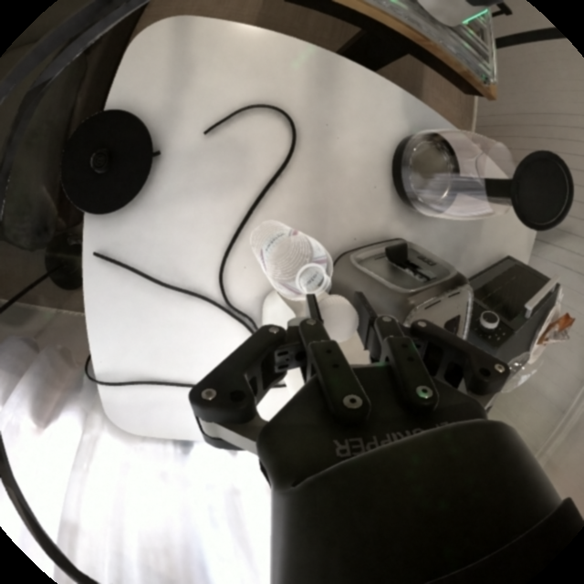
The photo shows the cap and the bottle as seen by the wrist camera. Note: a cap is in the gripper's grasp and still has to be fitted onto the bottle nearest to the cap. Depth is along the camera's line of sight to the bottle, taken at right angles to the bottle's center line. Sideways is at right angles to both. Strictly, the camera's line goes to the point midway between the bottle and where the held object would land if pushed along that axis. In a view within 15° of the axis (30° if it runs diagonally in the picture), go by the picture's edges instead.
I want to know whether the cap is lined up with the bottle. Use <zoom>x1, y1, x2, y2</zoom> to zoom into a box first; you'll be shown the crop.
<zoom>250, 250, 350, 350</zoom>
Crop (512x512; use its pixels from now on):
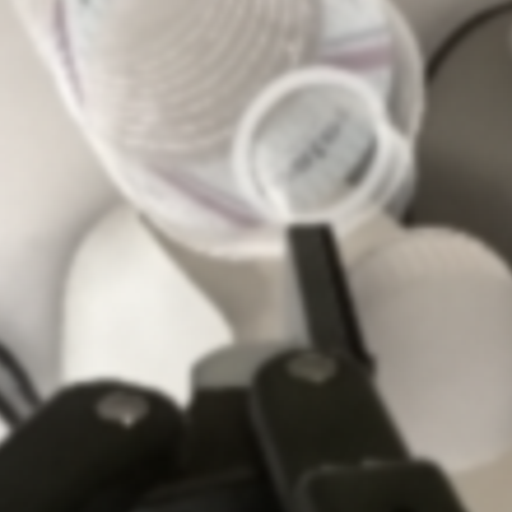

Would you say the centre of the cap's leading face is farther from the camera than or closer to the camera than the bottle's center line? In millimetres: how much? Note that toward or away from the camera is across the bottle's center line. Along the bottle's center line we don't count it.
farther, 1 mm

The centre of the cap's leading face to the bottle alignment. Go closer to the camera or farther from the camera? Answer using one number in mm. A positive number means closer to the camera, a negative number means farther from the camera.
+1

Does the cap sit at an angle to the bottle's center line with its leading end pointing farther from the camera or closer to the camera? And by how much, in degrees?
farther, 16.9°

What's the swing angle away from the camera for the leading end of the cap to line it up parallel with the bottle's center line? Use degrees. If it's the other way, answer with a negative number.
-16.9
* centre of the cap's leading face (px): [423, 328]
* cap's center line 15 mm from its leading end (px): [446, 366]
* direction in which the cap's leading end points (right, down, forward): [-0.04, -0.23, 0.97]
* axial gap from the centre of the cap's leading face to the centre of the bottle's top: 38 mm
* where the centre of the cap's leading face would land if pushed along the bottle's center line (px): [322, 219]
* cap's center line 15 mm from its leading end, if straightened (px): [473, 382]
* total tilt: 17.3°
